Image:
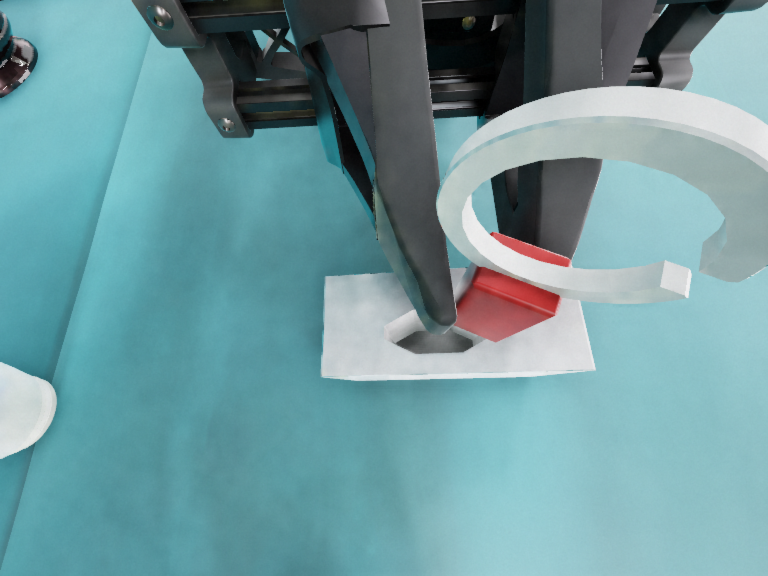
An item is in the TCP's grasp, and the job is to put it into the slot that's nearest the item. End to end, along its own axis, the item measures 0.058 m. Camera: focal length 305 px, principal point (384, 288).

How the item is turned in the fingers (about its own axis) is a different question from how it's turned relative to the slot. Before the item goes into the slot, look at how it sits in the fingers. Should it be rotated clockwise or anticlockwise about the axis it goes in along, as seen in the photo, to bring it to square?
It should be rotated anticlockwise.

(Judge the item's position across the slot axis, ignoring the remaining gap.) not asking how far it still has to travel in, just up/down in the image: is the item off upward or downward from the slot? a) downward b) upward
b

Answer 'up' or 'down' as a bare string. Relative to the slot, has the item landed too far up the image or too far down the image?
up

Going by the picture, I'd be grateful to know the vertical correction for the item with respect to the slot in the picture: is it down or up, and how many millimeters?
Down, 3 mm

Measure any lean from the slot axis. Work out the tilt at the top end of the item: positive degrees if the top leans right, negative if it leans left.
+5°

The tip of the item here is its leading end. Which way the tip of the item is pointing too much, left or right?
It points too much to the left.

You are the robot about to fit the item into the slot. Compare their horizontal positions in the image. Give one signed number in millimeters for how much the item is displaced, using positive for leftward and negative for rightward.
-10 mm

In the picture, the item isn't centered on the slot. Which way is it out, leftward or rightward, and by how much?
Rightward, 10 mm

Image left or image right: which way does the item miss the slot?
Image right
